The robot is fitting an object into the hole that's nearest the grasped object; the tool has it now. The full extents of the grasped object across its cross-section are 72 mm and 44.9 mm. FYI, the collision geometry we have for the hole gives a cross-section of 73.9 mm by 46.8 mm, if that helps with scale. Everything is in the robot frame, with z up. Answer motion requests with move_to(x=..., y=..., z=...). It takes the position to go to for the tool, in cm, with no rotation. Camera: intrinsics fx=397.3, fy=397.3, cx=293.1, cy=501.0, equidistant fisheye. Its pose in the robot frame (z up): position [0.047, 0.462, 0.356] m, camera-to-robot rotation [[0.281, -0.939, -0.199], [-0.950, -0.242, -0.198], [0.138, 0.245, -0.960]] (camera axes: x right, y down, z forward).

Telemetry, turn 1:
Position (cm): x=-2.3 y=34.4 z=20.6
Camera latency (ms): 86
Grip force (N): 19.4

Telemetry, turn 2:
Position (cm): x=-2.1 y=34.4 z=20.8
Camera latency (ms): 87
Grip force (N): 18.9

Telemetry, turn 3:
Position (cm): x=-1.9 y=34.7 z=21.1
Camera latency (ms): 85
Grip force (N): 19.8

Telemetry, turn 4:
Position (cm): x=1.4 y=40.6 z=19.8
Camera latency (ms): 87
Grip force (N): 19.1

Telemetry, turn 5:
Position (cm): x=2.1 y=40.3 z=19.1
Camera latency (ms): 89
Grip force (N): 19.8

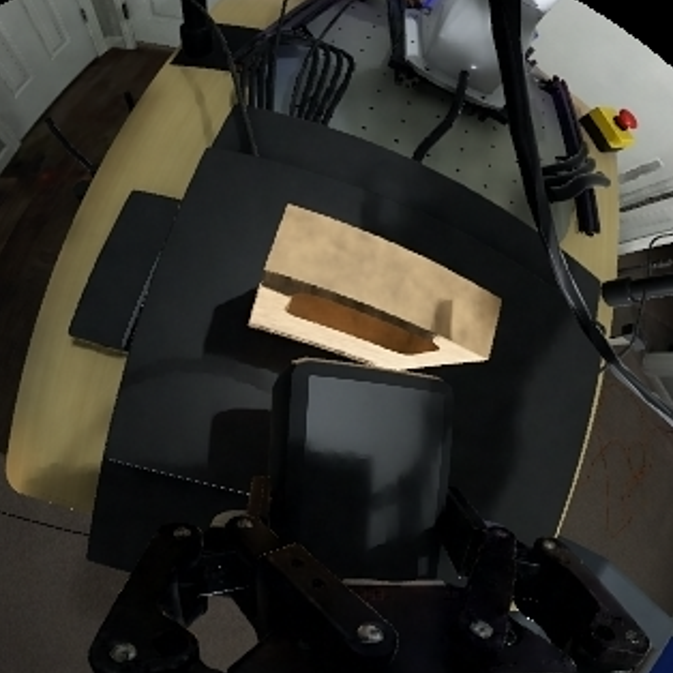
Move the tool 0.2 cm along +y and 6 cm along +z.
move_to(x=2.1, y=40.5, z=25.1)
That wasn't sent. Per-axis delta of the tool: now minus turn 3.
x=4.0 y=5.6 z=-2.0
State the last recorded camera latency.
89 ms
